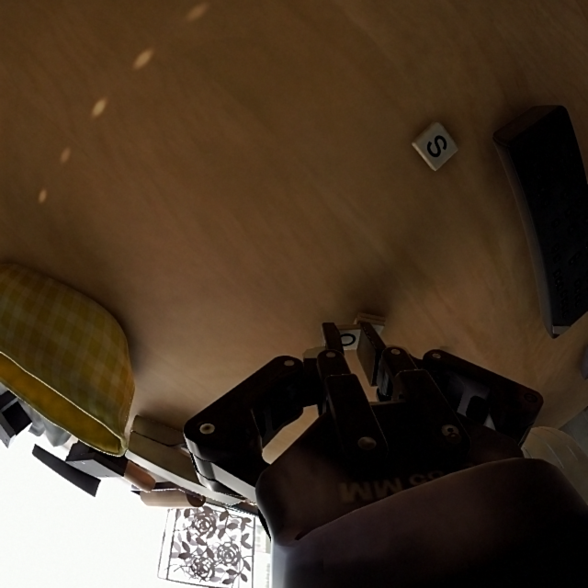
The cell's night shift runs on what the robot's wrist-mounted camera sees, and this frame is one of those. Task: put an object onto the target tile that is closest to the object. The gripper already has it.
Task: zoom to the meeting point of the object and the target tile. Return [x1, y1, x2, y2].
[260, 270, 420, 430]
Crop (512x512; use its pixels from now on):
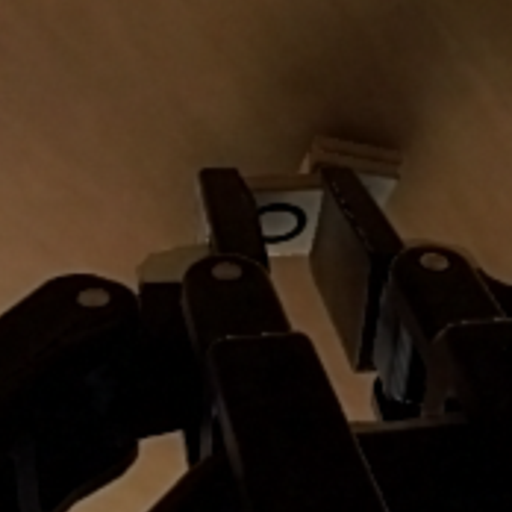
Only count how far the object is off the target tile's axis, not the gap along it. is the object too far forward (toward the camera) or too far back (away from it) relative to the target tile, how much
too far forward, 7.2 mm
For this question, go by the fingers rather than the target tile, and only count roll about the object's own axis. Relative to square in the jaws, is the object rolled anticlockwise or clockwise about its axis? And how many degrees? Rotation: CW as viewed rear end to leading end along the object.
Clockwise, 1°
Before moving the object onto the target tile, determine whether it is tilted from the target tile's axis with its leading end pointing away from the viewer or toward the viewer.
Toward
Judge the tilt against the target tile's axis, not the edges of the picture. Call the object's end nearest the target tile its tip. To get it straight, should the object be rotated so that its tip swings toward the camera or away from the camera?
Away from the camera
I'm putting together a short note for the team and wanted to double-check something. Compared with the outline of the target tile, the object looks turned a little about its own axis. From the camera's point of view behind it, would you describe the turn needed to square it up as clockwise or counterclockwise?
Clockwise
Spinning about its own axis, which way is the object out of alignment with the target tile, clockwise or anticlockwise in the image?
It's out anticlockwise.
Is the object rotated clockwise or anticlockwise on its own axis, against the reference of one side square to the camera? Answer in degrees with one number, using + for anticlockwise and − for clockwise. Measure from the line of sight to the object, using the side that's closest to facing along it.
-15
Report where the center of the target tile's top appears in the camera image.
(341, 206)
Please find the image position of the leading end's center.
(272, 207)
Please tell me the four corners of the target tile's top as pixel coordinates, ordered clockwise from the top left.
(314, 160), (404, 176), (364, 248), (278, 234)
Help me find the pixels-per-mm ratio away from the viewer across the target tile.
3.8
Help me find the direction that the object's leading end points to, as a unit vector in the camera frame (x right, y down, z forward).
[-0.02, -0.63, 0.78]
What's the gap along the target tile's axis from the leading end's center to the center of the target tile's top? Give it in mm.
2.7 mm
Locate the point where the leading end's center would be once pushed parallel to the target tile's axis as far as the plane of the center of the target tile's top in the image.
(270, 198)
